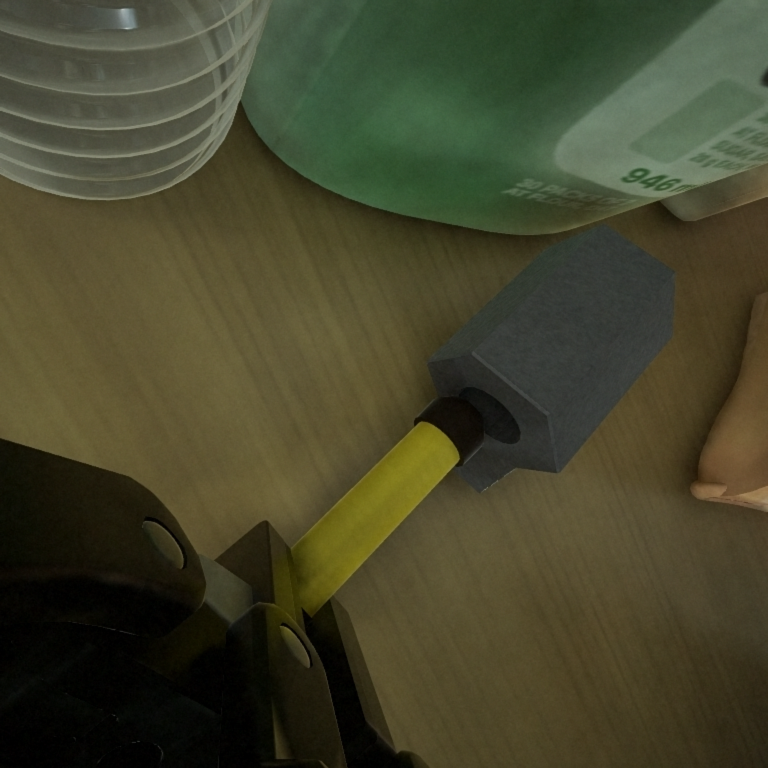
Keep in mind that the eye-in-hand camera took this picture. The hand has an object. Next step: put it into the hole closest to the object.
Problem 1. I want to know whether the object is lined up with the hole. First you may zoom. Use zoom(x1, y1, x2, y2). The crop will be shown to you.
zoom(300, 340, 590, 630)
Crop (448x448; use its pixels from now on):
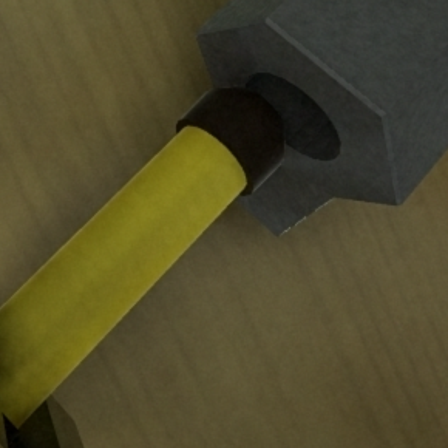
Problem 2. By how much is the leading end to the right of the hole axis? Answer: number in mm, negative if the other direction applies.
-3.7
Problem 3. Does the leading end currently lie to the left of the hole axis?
Yes
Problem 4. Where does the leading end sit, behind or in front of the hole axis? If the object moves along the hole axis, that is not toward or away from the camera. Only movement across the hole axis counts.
Behind
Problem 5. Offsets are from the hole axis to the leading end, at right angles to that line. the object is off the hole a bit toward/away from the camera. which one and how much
away, 3.9 mm
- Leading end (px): (257, 113)
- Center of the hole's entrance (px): (291, 117)
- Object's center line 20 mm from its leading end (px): (158, 214)
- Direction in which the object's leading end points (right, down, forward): [0.69, -0.62, 0.37]
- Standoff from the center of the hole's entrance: 1.3 mm
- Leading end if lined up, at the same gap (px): (285, 123)
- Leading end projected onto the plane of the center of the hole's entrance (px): (263, 107)
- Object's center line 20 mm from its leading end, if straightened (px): (158, 215)
